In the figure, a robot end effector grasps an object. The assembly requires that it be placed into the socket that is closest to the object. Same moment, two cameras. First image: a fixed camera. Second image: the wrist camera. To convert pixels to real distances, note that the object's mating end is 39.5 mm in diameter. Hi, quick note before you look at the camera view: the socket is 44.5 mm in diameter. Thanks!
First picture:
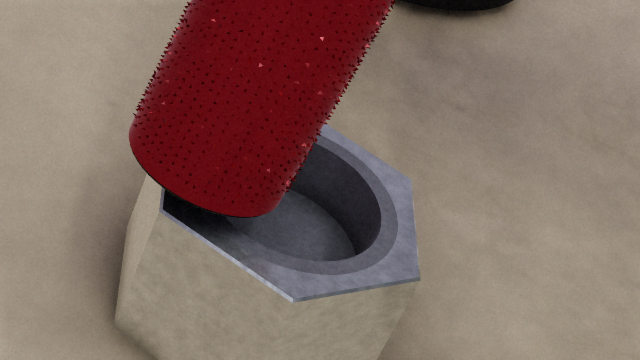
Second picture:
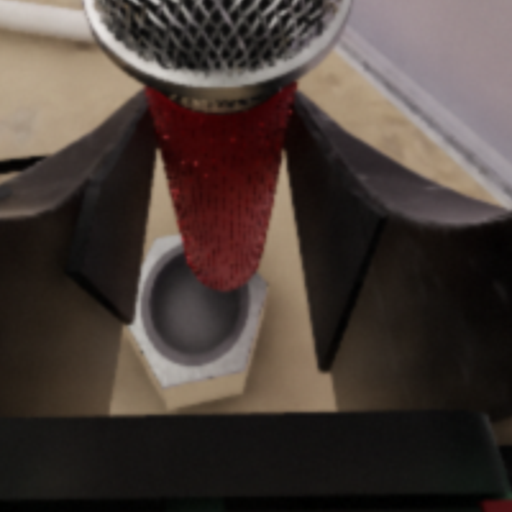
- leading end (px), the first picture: (204, 165)
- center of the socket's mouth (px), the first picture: (293, 193)
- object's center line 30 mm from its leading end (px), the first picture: (260, 59)
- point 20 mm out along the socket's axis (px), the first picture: (323, 130)
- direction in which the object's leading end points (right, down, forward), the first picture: [-0.44, 0.76, 0.47]
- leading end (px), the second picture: (224, 247)
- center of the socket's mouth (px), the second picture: (195, 298)
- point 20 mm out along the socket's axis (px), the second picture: (194, 281)
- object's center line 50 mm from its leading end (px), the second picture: (223, 217)
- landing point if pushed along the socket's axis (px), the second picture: (224, 253)
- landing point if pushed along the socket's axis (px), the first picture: (196, 186)
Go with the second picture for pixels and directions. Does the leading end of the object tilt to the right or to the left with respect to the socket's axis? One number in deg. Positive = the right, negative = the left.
1
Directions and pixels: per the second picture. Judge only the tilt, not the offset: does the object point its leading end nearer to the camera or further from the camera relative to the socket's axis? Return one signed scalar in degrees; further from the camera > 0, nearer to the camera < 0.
9
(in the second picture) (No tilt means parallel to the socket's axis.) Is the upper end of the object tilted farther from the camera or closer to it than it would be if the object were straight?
closer
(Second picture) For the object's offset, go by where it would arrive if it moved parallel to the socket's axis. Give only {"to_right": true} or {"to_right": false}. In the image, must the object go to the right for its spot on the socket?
{"to_right": false}
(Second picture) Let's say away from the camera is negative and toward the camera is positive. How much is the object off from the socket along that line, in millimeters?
-19.4 mm
